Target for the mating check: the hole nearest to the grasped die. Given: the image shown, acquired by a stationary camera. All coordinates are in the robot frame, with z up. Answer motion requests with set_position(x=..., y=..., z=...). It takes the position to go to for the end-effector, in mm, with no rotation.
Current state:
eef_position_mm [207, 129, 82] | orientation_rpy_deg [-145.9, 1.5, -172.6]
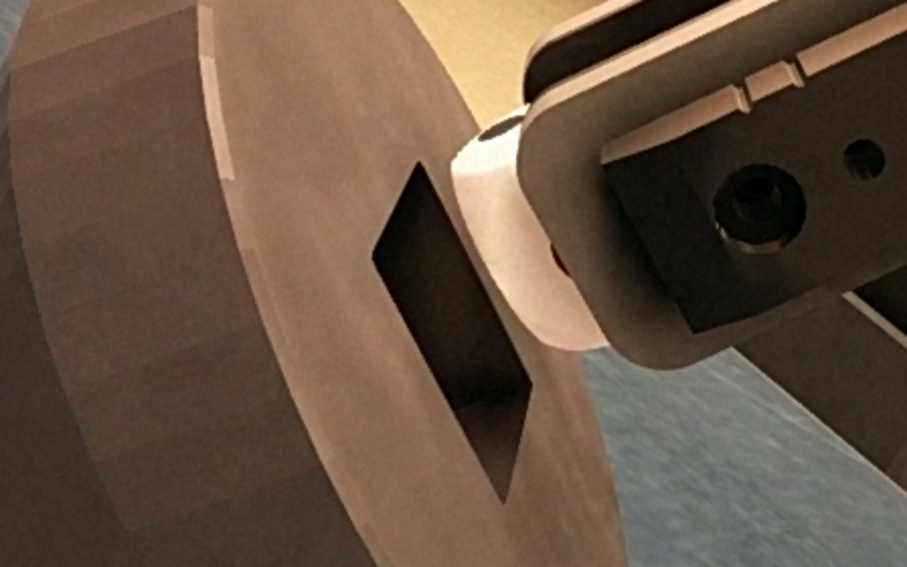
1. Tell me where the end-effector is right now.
[207, 129, 82]
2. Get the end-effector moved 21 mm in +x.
set_position(x=228, y=129, z=82)
